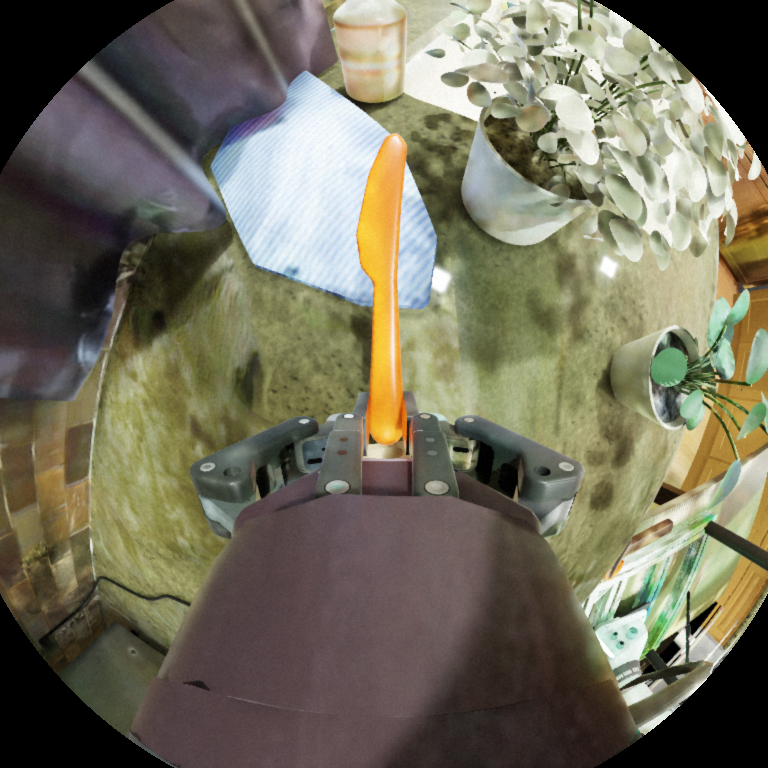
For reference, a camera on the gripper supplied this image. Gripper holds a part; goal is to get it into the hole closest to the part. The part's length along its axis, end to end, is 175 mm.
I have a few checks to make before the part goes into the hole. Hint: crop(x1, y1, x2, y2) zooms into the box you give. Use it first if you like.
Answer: crop(300, 300, 490, 490)
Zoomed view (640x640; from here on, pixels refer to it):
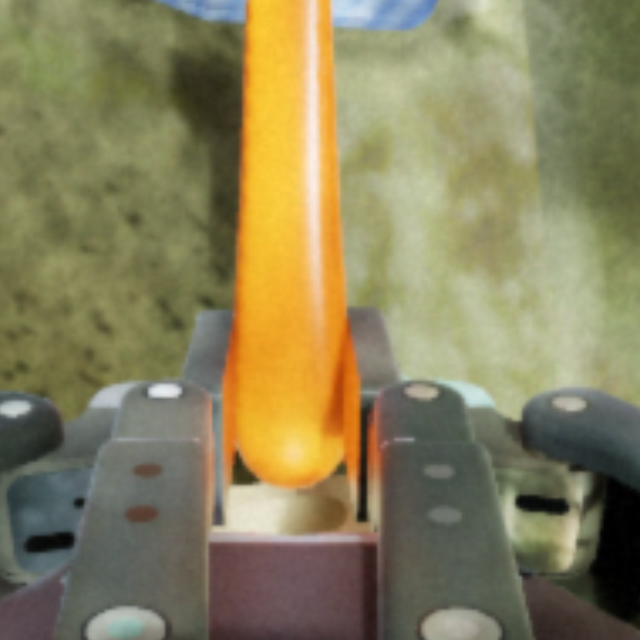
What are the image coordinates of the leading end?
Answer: (293, 485)
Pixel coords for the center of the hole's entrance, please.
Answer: (285, 518)
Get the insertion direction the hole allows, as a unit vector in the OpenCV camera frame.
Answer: [0.12, 0.92, 0.36]
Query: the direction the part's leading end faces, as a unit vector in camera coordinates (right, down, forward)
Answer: [0.03, 0.92, 0.40]
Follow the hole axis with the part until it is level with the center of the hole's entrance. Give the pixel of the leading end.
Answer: (294, 493)
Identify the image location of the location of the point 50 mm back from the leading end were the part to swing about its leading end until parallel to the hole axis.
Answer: (256, 224)
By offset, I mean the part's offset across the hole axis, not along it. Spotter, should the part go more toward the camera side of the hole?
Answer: Yes
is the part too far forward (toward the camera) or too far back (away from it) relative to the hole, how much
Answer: too far back, 7 mm
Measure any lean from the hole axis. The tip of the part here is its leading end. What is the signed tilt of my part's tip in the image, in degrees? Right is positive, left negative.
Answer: -5°
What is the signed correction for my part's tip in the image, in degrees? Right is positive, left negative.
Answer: 5°
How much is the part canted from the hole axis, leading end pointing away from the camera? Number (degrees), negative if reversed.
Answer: 2
